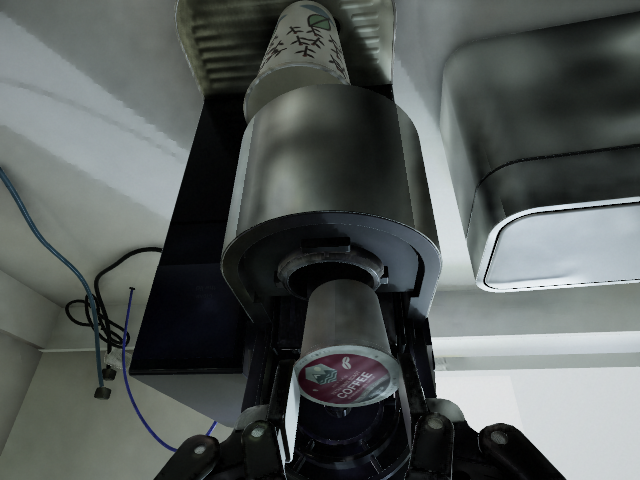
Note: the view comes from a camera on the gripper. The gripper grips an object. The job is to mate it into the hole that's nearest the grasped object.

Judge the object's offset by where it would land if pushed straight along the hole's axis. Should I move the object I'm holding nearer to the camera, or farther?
I should move it nearer.

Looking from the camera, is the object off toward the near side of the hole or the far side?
Far side

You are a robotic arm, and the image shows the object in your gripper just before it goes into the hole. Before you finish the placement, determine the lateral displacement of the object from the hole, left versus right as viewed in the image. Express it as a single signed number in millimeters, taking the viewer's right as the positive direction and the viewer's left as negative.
+6.6 mm

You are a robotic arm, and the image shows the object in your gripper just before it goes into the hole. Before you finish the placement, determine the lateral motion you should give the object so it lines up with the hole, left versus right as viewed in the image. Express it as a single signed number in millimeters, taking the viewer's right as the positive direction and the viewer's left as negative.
-6.6 mm

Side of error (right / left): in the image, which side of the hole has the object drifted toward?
Right

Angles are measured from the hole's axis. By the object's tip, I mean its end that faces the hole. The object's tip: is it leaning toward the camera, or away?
away

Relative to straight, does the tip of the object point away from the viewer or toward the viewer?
away
